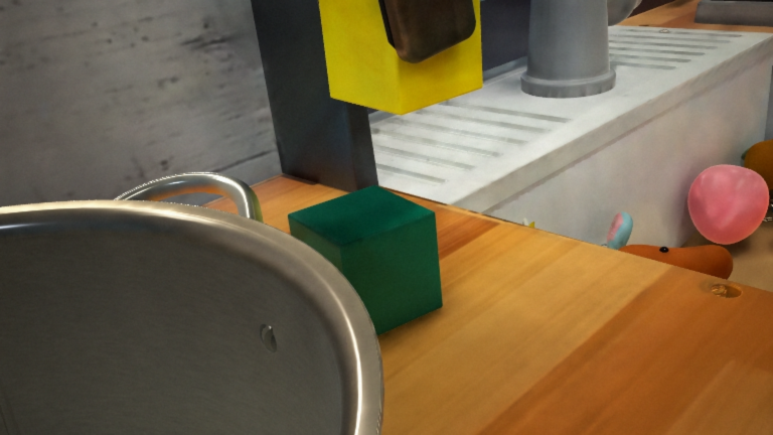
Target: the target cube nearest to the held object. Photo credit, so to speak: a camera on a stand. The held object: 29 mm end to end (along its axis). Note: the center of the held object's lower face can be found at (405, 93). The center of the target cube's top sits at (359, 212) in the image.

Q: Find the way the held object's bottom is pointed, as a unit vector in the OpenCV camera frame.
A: [0.09, 0.91, 0.41]
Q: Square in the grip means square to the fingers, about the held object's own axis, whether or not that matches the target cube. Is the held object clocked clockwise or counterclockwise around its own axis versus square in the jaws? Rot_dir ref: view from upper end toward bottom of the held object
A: Counterclockwise
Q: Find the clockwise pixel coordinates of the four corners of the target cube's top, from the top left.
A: (285, 213), (375, 183), (437, 211), (340, 247)
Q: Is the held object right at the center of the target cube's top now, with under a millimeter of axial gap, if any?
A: No
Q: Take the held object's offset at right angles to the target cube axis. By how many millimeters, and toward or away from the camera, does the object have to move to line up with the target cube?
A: 8.8 mm toward the camera.
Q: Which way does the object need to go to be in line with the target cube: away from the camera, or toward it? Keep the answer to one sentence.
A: It needs to go toward the camera.
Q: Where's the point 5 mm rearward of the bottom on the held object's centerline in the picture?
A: (404, 74)
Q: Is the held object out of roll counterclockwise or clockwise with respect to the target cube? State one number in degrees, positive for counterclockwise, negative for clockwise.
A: 6.2
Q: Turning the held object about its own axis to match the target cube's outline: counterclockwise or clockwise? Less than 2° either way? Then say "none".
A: Clockwise
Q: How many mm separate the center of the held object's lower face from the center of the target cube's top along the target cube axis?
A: 28.6 mm
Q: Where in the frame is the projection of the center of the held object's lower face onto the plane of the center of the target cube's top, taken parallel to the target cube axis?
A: (415, 194)
